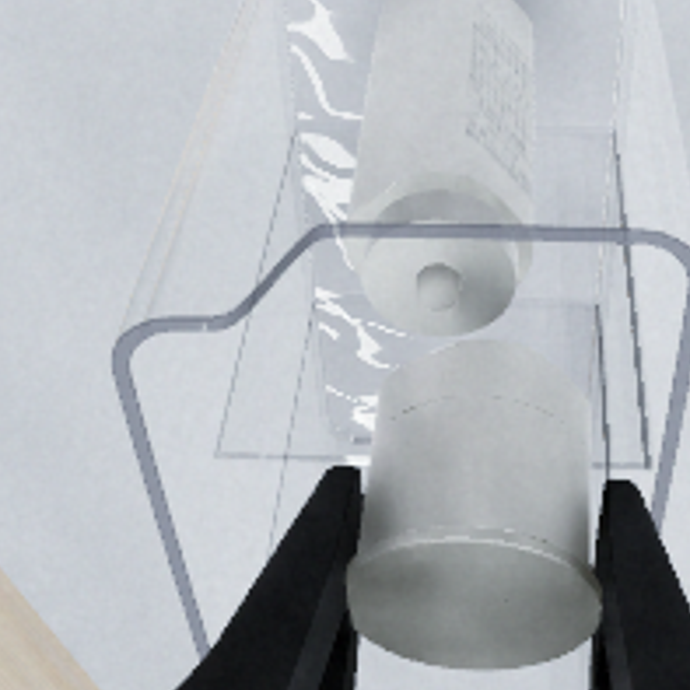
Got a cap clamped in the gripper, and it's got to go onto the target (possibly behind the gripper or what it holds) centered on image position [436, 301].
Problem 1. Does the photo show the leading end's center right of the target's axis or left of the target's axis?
right
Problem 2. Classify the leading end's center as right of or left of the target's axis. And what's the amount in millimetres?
right, 6.2 mm
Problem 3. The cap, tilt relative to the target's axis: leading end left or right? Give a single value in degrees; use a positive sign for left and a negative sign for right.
-1.0
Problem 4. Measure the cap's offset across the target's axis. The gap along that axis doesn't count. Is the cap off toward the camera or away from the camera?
away from the camera
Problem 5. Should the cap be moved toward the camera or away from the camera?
toward the camera
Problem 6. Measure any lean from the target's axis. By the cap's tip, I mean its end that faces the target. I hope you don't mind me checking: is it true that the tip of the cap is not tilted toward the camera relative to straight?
No
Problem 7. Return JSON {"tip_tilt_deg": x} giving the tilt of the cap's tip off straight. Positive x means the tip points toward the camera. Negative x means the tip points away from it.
{"tip_tilt_deg": 4.4}
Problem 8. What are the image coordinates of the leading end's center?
[483, 410]
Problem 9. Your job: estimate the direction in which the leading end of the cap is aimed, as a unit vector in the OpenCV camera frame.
[0.07, -0.78, 0.63]
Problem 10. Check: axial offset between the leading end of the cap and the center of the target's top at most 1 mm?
no
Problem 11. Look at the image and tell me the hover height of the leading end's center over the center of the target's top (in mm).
15.5 mm
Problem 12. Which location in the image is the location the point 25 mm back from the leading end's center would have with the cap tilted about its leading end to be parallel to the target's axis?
[476, 592]
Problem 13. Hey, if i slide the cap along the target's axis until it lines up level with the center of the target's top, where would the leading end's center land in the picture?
[486, 317]
